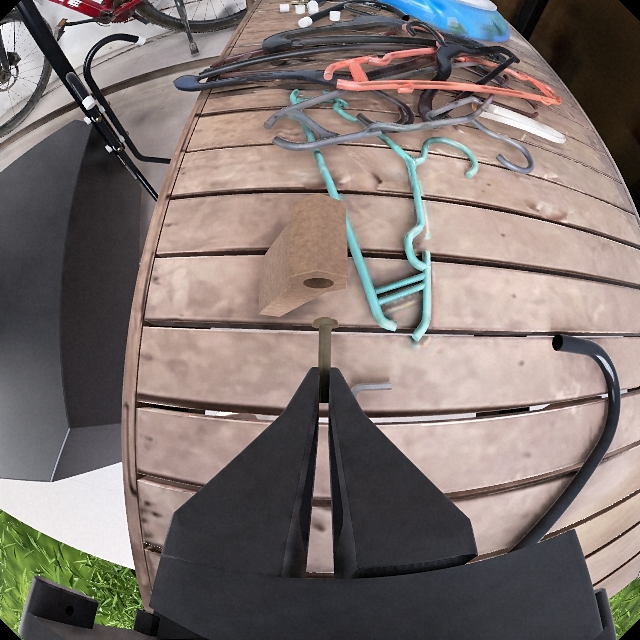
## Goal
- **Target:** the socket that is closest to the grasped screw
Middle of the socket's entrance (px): (318, 283)
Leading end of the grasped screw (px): (325, 318)
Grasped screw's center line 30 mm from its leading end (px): (323, 399)
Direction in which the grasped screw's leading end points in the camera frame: [0.02, -0.98, 0.21]
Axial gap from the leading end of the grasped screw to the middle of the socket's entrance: 15 mm
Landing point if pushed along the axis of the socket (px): (325, 280)

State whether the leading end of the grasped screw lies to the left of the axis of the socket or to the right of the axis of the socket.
Right

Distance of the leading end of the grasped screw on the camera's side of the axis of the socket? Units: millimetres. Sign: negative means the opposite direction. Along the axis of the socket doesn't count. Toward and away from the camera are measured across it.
3

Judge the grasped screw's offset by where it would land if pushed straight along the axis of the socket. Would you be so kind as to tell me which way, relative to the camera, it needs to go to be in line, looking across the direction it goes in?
Away from the camera

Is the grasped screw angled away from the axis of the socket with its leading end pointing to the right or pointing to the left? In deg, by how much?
Right, 1 degree
